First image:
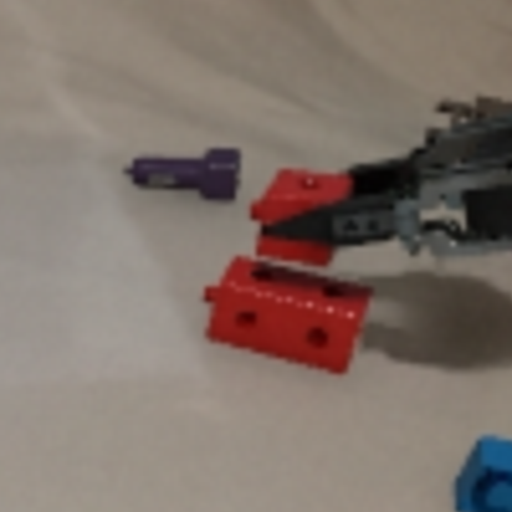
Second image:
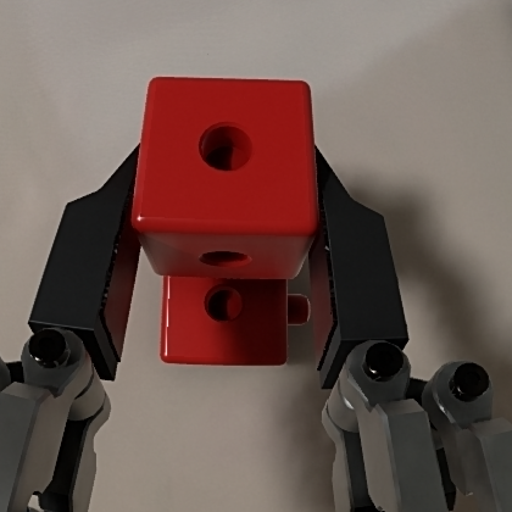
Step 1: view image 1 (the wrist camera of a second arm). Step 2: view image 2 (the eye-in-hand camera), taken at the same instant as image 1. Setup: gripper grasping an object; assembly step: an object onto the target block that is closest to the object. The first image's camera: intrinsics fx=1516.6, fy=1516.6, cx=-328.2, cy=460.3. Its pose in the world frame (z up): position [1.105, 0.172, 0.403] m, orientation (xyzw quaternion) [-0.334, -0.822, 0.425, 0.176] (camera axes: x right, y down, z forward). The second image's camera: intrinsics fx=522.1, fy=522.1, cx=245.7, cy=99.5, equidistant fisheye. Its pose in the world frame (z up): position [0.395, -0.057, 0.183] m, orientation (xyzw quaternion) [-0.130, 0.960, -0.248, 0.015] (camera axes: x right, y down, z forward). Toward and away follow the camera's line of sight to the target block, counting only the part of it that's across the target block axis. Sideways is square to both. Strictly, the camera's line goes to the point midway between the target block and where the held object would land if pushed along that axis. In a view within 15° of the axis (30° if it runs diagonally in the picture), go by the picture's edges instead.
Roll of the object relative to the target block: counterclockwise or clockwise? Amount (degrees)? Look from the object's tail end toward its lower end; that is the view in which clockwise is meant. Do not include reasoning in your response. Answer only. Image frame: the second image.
0°
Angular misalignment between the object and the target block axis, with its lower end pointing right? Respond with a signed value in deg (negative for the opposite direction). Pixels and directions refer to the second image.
0
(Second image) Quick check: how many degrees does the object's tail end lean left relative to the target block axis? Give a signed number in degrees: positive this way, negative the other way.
0
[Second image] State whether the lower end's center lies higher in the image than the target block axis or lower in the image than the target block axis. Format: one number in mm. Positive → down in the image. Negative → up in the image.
-3.1
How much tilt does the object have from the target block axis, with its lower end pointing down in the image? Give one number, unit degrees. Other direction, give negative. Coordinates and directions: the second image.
6
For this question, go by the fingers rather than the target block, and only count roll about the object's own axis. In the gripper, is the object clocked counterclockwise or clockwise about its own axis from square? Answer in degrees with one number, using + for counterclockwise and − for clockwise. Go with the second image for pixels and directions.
1
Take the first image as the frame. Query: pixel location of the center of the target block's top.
(296, 283)
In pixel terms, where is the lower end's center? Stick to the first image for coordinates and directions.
(299, 249)
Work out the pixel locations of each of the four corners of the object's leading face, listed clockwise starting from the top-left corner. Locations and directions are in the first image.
(271, 231), (343, 241), (328, 269), (254, 258)
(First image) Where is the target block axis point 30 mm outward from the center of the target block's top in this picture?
(311, 229)
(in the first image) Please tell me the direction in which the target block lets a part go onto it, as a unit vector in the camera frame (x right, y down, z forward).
[-0.01, 0.82, 0.58]
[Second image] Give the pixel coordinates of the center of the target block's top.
(226, 241)
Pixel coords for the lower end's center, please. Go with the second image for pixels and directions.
(227, 213)
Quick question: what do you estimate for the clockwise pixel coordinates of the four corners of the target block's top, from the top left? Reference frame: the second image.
(175, 130), (284, 133), (287, 363), (161, 360)
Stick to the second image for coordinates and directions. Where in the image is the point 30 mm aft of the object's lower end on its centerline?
(227, 157)
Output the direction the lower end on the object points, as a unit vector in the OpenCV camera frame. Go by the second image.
[-0.03, 0.57, 0.82]
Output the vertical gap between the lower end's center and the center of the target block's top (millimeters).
18.0 mm
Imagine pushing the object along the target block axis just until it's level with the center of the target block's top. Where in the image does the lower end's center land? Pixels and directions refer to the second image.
(227, 231)
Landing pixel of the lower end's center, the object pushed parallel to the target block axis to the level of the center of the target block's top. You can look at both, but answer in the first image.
(290, 281)
